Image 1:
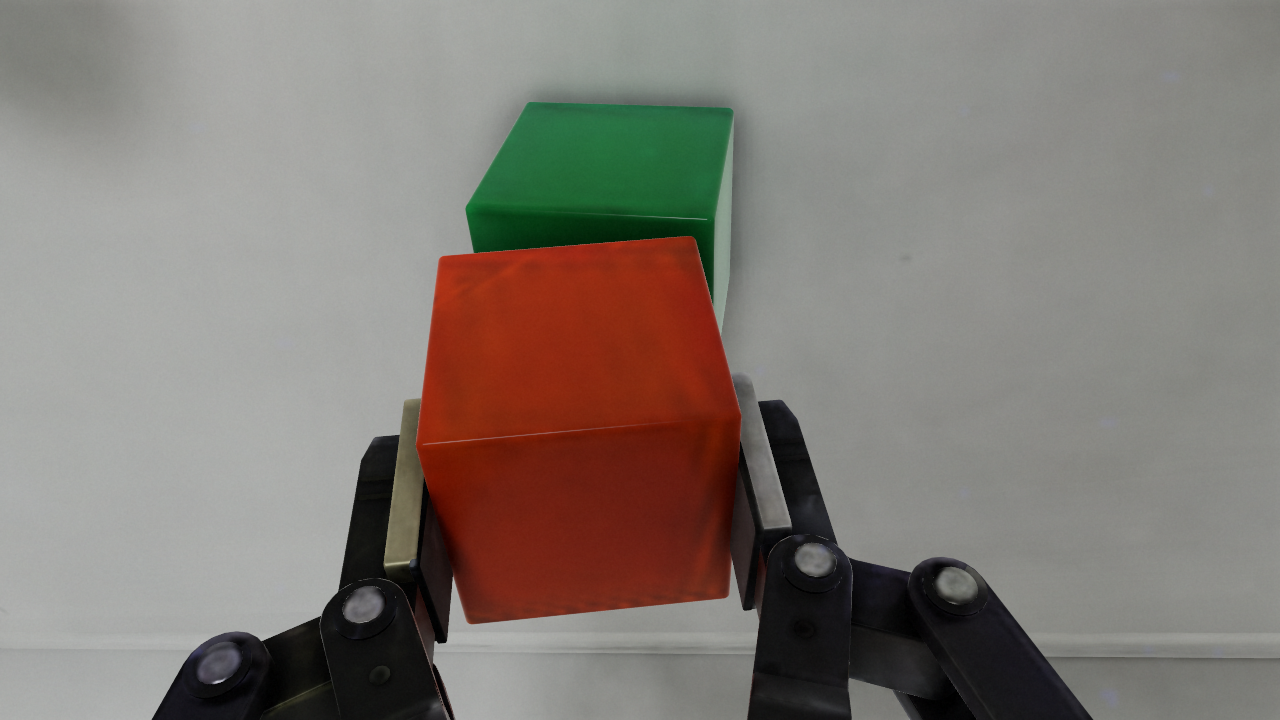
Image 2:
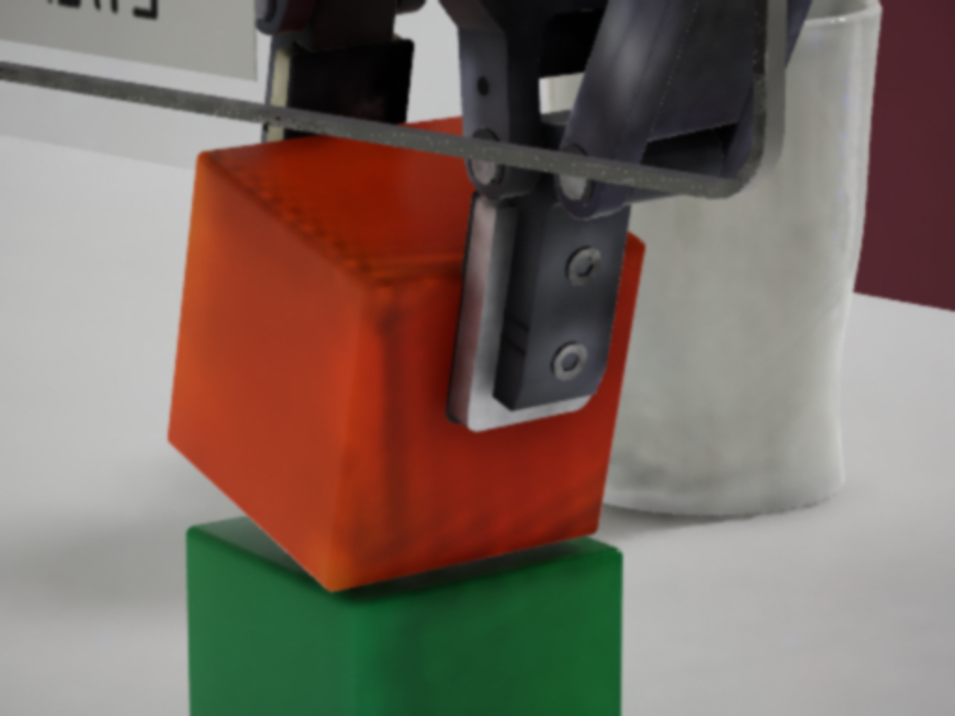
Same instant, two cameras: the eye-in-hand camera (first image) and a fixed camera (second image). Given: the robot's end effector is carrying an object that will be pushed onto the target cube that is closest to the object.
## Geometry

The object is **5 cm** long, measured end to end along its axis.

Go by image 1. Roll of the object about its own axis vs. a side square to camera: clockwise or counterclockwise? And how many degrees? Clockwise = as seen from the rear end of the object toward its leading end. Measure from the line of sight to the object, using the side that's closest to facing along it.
counterclockwise, 1°
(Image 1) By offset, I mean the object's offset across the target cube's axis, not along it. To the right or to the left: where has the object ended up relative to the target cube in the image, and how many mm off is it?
To the left, 1.6 mm
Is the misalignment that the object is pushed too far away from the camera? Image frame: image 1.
Yes
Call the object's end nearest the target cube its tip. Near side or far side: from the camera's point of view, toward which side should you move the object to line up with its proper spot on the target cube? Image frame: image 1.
Near side
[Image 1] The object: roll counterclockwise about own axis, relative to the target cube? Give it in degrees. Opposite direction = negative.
-1
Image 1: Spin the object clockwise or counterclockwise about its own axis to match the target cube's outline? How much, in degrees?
counterclockwise, 1°
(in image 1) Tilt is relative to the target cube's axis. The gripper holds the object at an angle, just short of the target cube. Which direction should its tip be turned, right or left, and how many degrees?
Right, 14 degrees
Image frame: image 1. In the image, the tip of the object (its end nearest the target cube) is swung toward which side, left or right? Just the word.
left
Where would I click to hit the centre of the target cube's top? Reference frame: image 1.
[594, 311]
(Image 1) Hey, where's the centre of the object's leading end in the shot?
[577, 340]
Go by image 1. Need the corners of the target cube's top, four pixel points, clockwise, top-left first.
[461, 205], [714, 217], [712, 404], [497, 387]
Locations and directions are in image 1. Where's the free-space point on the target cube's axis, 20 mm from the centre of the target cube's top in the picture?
[574, 373]
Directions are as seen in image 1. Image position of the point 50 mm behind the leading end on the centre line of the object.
[590, 532]
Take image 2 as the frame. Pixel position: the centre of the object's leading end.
[380, 489]
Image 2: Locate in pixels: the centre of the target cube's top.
[402, 536]
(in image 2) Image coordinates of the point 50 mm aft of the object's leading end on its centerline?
[420, 195]
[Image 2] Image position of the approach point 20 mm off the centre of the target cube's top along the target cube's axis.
[401, 411]
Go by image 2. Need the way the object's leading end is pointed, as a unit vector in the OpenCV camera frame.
[-0.13, 0.89, 0.44]
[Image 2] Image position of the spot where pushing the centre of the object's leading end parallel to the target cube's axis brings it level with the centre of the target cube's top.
[380, 535]
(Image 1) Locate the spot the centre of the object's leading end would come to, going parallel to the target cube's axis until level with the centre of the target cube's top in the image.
[584, 319]
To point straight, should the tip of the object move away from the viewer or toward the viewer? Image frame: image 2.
toward
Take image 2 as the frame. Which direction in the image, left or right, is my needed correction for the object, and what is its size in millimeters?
Right, 3.3 mm
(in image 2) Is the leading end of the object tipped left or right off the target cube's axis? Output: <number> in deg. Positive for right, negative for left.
-7
